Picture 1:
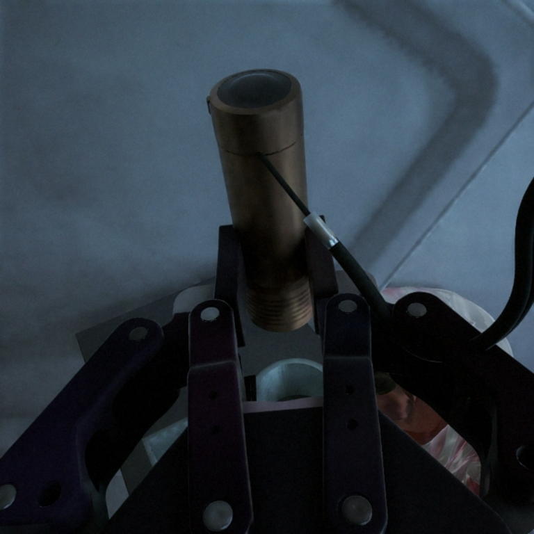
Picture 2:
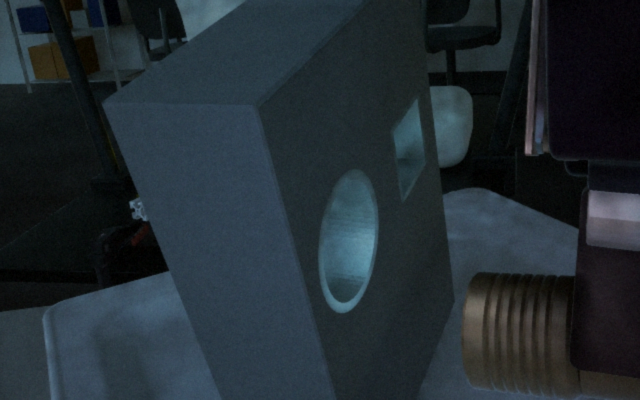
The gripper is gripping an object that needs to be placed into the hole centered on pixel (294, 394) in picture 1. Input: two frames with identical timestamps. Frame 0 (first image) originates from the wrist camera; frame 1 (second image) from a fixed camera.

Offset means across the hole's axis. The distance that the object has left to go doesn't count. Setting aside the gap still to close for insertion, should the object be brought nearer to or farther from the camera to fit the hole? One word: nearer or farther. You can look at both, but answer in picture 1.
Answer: nearer

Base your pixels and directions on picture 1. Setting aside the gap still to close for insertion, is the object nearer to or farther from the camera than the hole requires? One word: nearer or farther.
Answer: farther

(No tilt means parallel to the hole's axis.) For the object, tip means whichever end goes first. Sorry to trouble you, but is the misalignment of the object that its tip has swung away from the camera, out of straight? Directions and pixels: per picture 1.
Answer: Yes

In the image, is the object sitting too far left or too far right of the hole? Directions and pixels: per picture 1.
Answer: Left

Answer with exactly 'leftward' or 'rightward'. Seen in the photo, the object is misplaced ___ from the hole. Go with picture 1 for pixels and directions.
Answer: leftward

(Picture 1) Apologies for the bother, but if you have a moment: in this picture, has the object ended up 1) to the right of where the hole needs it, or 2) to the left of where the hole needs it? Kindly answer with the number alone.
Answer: 2
